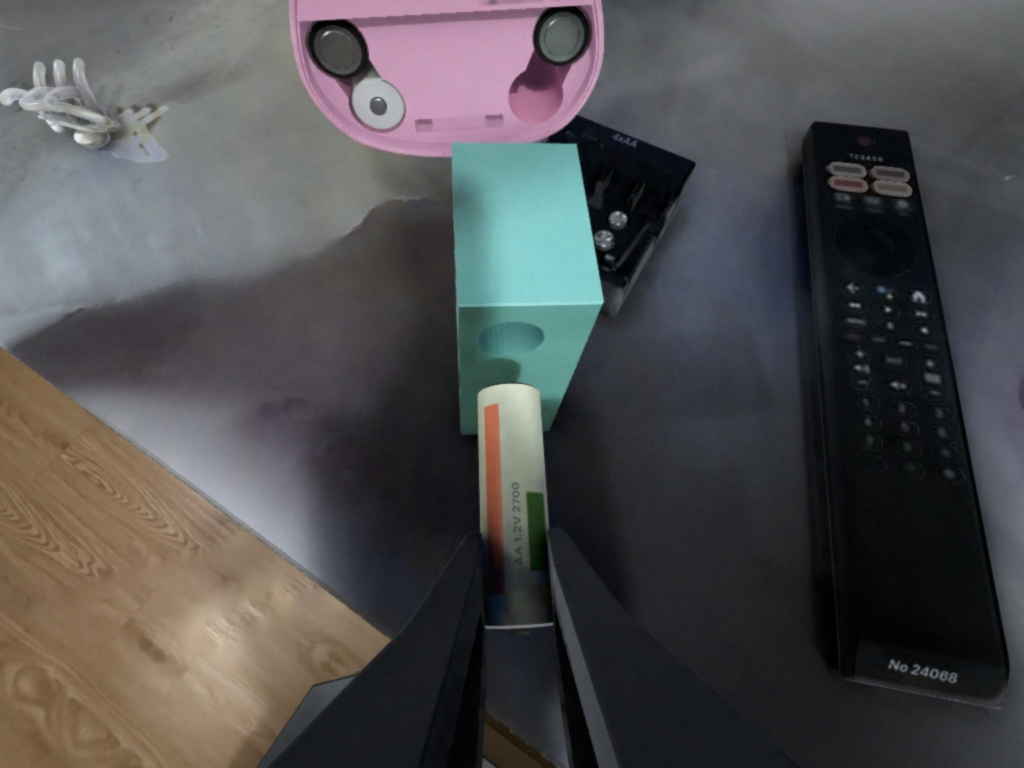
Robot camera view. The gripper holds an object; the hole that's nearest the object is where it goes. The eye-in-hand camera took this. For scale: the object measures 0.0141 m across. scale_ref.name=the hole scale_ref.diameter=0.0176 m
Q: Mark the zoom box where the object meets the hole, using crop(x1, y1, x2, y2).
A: crop(270, 200, 740, 670)
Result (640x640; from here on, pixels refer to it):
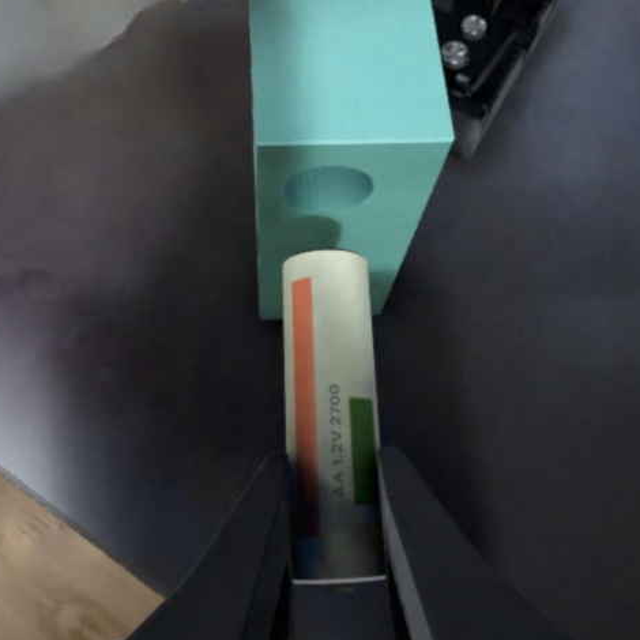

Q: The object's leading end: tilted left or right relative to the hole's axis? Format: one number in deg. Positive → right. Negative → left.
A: 1.8

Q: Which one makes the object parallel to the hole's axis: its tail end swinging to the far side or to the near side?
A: near side

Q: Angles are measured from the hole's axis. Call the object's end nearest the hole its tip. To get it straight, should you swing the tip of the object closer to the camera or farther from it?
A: farther

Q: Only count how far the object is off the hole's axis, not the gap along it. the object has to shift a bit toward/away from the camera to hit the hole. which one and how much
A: away, 9.8 mm
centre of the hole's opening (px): (327, 190)
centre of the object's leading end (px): (324, 261)
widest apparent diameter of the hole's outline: 92 px
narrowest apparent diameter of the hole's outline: 45 px
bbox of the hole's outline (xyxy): [281, 165, 373, 211]
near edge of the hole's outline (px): (326, 166)
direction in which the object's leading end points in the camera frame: [-0.04, -0.93, 0.37]
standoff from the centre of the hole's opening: 19.0 mm
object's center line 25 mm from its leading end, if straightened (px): (336, 410)
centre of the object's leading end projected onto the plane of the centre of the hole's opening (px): (317, 164)
